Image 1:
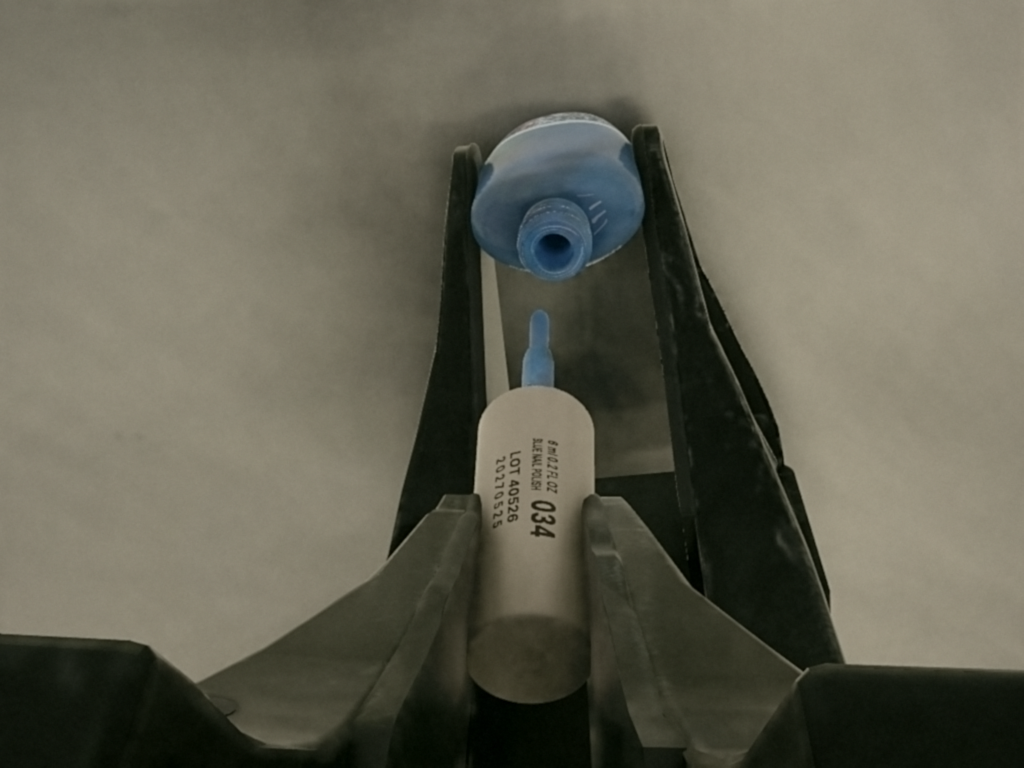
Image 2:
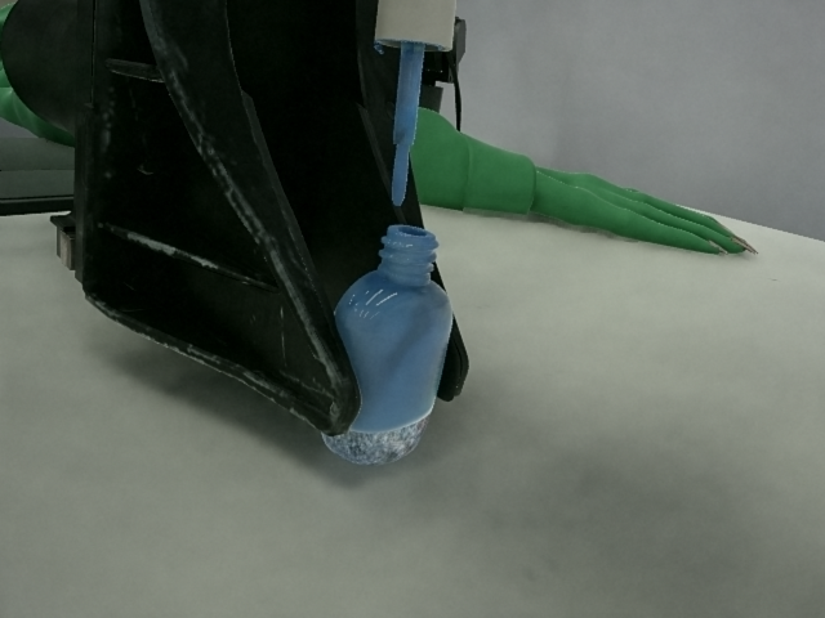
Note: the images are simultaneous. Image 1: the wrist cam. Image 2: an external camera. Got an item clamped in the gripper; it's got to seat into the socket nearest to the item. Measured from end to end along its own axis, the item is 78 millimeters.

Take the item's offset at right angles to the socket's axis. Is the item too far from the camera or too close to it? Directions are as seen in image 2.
Too far from the camera, by 9 mm.
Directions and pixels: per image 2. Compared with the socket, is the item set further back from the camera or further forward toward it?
Further back
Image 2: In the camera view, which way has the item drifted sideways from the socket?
To the left
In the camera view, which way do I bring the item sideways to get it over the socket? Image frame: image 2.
To the right
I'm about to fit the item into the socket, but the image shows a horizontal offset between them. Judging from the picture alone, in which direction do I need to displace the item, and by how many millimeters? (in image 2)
Right, 4 mm.
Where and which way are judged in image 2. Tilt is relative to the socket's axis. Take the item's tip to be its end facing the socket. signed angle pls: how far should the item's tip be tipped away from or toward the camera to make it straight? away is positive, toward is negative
+4°
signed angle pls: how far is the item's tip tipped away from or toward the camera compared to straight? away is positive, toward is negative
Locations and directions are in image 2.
-4°
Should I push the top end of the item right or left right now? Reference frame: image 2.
Right
